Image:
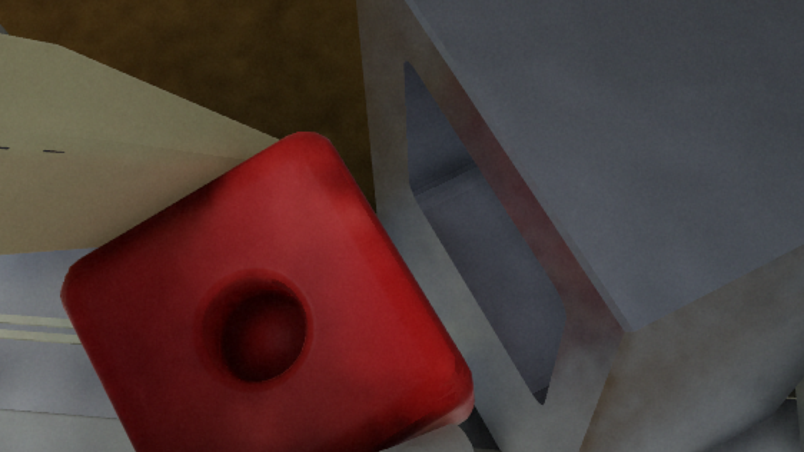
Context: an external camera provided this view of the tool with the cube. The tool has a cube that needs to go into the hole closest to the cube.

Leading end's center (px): (405, 272)
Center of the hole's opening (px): (476, 239)
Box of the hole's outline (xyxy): [403, 51, 569, 411]
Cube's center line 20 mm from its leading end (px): (260, 359)
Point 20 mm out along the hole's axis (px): (327, 312)
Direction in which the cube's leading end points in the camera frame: [0.86, -0.51, 0.04]
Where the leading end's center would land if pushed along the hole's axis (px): (476, 237)
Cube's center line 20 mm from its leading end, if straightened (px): (253, 347)
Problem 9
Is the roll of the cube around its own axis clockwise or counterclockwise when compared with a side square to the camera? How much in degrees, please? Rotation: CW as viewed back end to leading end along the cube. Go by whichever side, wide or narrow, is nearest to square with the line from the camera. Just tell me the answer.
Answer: 10 degrees counterclockwise
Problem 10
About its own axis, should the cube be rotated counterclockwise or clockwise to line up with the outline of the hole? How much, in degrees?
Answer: 10 degrees counterclockwise
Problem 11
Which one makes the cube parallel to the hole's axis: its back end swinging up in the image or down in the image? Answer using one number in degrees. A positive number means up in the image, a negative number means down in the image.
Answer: 5
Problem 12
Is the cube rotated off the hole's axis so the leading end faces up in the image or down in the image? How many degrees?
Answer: 5 degrees up
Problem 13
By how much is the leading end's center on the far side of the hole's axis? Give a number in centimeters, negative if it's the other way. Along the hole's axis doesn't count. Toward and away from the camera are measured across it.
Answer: -0.04
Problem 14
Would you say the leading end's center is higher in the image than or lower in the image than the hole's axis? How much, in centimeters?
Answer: 0.02 cm higher
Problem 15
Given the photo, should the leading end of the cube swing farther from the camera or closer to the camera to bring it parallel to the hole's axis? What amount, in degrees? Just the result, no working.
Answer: 7 degrees farther
